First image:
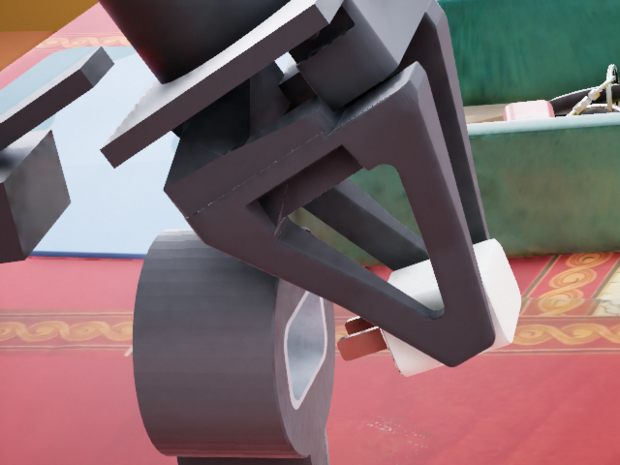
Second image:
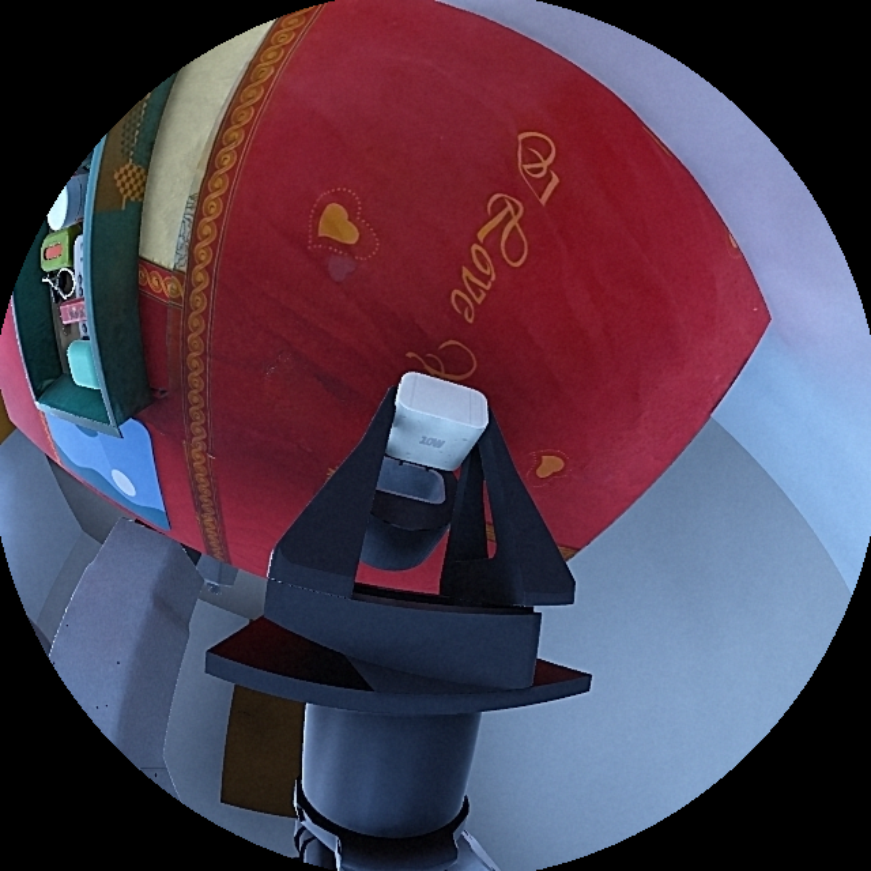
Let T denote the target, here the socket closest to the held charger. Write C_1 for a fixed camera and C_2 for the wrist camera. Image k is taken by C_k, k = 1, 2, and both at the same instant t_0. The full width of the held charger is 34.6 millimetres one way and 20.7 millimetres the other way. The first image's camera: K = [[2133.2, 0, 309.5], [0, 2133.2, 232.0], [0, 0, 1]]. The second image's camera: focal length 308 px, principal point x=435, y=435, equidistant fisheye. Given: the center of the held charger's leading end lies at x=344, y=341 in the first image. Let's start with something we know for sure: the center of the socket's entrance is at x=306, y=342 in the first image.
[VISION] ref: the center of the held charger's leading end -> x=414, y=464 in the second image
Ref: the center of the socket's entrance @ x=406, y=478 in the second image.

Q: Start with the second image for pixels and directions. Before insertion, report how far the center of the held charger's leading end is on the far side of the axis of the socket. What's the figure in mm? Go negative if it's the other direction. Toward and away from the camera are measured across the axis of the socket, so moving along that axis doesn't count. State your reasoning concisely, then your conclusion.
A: The second image: leading end at x=414, y=464, socket at x=406, y=478
The first image: leading end at x=344, y=341, socket at x=306, y=342
Let g be the gap along the axis, d the offset away from the second image's camera, and s the offset to the right in the second image
s ≈ 0.1 mm
In the second image it looks 7.9 mm out along the axis: 0.76 g + 0.65 d = 7.9
In the first image it looks -0.2 mm across the axis (down is positive): 0.98 d + 0.17 s = -0.2
Solving: g = 10.6 mm, d = -0.2 mm
Final answer: -0.2

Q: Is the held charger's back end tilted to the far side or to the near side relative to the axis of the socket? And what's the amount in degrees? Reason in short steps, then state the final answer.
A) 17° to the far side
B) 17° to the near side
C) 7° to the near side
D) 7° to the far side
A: If it were straight, the held charger would be seen about 52° from end-on
It's seen about 35° from end-on
Its back end leans 52 - 35 = 17° to the near side, so its leading end points to the far side
Final answer: B

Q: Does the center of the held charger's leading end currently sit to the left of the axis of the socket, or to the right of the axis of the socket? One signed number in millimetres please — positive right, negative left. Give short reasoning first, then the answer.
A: Leading end at x=414, y=464, socket at x=406, y=478
Gap along the axis ≈ 10.6 mm
Pushed straight in, it lands at x=406, y=479
Its miss has a component of 0.2 px right
Scale that way ≈ 2.01 px/mm
Offset = 0.2 / 2.01 = 0.1 mm
Final answer: 0.1

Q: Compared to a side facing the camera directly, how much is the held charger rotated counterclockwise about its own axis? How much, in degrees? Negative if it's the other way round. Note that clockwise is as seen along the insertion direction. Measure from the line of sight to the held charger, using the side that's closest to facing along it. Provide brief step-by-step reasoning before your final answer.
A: Across its leading end, its midline runs from x=399, y=460 to x=428, y=467
Square to the camera, that would run from x=400, y=457 to x=427, y=470
So it's rolled about 14° counterclockwise
Final answer: 14
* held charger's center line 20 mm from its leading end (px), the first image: x=412, y=319
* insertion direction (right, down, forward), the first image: [-0.96, 0.02, 0.27]
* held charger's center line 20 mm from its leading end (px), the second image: x=425, y=439
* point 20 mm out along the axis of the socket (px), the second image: x=420, y=448
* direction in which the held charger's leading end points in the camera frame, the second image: [-0.30, 0.59, 0.75]
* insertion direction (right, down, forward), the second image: [-0.37, 0.77, 0.52]
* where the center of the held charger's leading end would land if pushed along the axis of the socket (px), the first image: x=306, y=341

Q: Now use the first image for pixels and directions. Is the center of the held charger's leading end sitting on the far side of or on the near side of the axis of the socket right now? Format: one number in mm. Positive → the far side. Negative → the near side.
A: -0.1

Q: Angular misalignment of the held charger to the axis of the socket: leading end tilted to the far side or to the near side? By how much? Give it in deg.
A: 3° to the far side

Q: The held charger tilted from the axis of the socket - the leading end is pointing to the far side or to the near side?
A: far side
